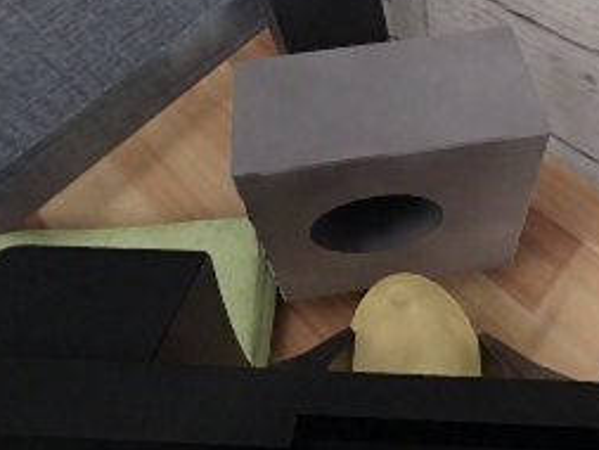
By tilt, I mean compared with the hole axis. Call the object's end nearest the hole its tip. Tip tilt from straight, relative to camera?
9° toward the camera.
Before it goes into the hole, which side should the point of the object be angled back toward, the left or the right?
It should be angled back toward the right.
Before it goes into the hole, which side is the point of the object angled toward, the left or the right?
It's angled toward the left.
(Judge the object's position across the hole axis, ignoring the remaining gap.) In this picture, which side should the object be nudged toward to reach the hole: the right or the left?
It should be nudged toward the left.
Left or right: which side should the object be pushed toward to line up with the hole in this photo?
left
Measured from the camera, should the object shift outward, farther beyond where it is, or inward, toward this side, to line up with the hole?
Inward
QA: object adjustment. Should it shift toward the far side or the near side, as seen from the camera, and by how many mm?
Near side, 5.0 mm
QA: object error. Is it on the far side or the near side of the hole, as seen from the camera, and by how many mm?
Far side, 5.0 mm
